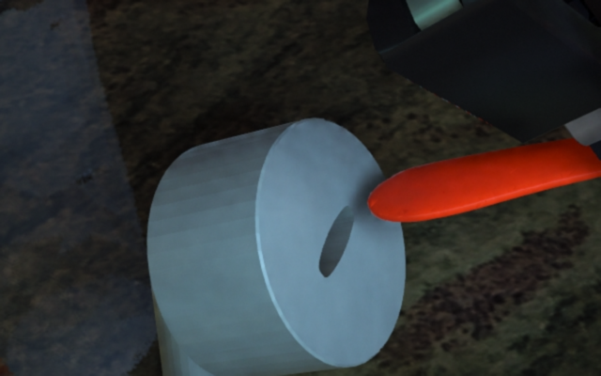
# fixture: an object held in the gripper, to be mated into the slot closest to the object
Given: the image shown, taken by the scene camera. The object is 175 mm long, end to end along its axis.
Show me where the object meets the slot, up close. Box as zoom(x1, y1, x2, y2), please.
zoom(251, 10, 601, 360)
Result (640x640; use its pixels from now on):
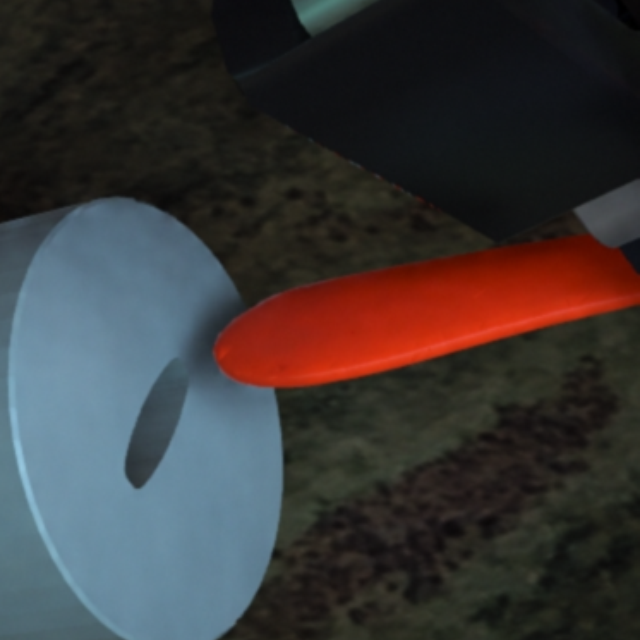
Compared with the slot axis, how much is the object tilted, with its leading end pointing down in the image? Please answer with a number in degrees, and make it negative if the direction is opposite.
0
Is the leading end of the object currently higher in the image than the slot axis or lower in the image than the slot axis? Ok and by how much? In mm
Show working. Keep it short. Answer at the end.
Leading end at (213, 352), slot at (157, 422)
Gap along the axis ≈ 7.2 mm
Pushed straight in, it lands at (171, 360)
Its miss has a component of 57.7 px up in the image
Scale that way ≈ 7.24 px/mm
Offset = 57.7 / 7.24 = 8.0 mm
Answer: higher, 8.0 mm
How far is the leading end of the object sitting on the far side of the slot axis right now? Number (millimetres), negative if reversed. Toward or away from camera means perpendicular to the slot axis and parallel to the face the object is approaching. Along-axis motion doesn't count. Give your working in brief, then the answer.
Leading end at (213, 352), slot at (157, 422)
Gap along the axis ≈ 7.2 mm
Pushed straight in, it lands at (171, 360)
Its miss has a component of 25.2 px farther from the camera
Scale that way ≈ 4.11 px/mm
Offset = 25.2 / 4.11 = 6.1 mm
Answer: 6.1
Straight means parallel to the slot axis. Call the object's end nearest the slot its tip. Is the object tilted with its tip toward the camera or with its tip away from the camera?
It's tilted 18° with its tip toward the camera.
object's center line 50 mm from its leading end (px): (570, 279)
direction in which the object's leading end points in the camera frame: [-0.93, 0.19, 0.32]
